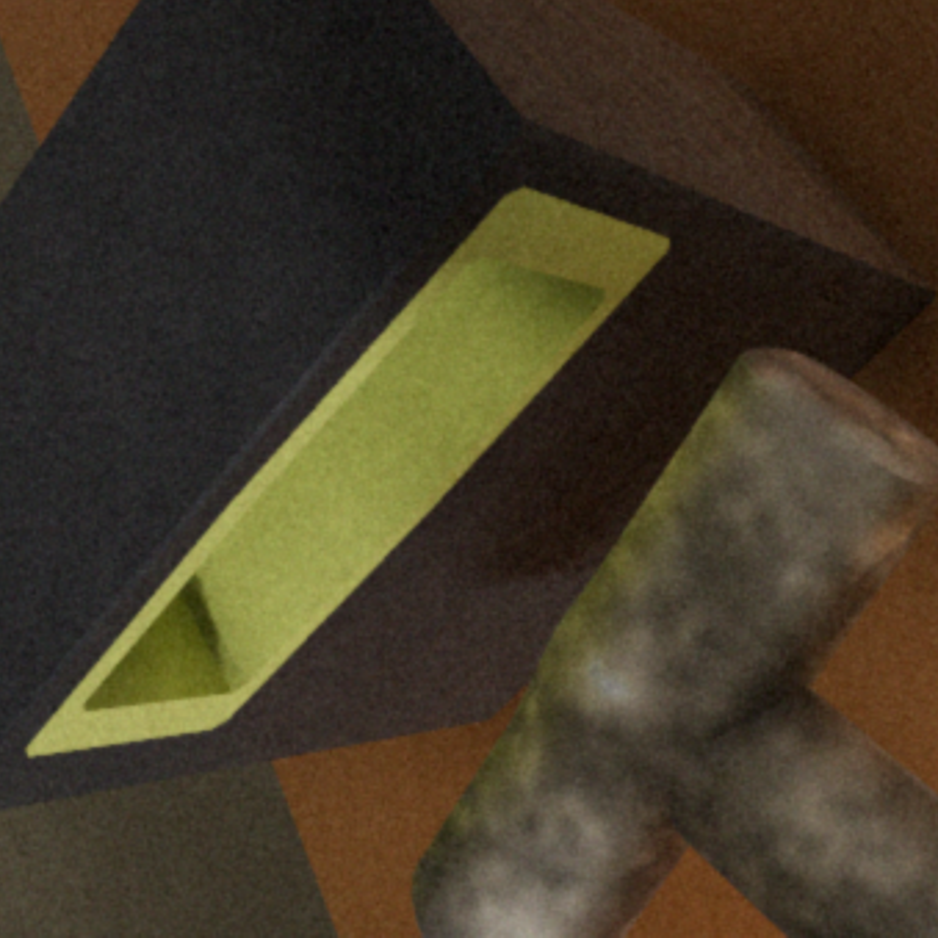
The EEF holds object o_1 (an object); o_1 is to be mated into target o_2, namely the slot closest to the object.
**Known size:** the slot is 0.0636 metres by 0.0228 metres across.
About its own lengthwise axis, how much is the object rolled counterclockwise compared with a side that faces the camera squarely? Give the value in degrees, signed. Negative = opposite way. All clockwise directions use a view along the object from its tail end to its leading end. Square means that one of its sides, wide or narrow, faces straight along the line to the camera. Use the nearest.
24
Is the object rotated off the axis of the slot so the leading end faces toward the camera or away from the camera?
away
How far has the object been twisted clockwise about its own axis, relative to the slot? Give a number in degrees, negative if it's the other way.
0
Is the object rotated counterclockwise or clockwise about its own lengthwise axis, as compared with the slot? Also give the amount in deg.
0 degrees
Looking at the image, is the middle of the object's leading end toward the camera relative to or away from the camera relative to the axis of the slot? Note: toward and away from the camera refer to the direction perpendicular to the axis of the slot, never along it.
away
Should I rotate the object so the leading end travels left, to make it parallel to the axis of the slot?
no
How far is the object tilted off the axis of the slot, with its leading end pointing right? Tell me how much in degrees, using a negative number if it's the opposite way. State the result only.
-14
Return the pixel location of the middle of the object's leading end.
(579, 614)
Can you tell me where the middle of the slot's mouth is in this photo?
(339, 506)
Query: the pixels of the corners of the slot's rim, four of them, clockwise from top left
(471, 252), (617, 292), (243, 691), (71, 713)
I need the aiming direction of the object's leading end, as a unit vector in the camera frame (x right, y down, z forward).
[-0.71, -0.58, 0.40]
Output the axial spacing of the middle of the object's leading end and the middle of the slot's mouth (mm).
21.4 mm
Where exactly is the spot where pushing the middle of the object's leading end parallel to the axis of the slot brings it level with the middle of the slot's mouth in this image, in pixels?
(465, 441)
